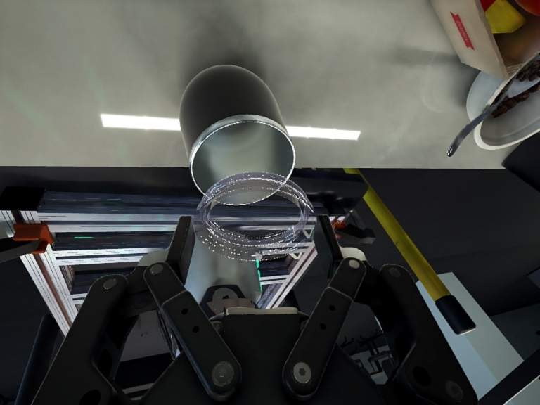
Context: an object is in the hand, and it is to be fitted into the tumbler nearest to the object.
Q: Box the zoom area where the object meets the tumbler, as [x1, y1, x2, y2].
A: [150, 80, 350, 280]
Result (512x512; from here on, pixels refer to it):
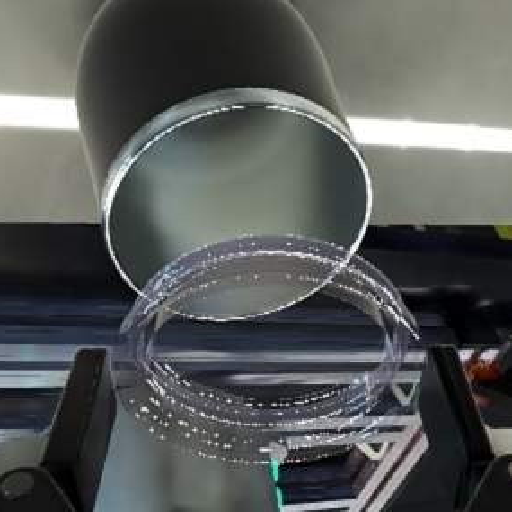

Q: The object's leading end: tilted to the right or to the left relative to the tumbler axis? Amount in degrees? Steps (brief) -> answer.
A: Leading end at (270, 332)
10 mm back along its center line: (270, 362)
If it were straight, that would be at (278, 361)
The difference has a component of 8.1 px to the left
At about 3.92 px/mm, that's 8.1 / 3.92 = 2.1 mm
Its tail end leans asin(2.1 / 10) = 12° that way, so its leading end points to the right
=> right, 12 degrees

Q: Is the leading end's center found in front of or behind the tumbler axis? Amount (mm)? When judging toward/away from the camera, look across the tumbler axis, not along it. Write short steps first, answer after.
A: Leading end at (270, 332), tumbler at (244, 227)
Gap along the axis ≈ 33.6 mm
Pushed straight in, it lands at (245, 250)
Its miss has a component of 22.6 px away from the viewer
Scale that way ≈ 2.58 px/mm
Offset = 22.6 / 2.58 = 8.8 mm
=> behind, 8.8 mm
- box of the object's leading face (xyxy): [136, 233, 400, 406]
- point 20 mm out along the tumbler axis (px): (258, 273)
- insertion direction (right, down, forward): [-0.26, -0.71, 0.65]
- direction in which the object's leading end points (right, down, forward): [-0.05, -0.74, 0.67]
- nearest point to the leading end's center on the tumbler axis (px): (269, 309)
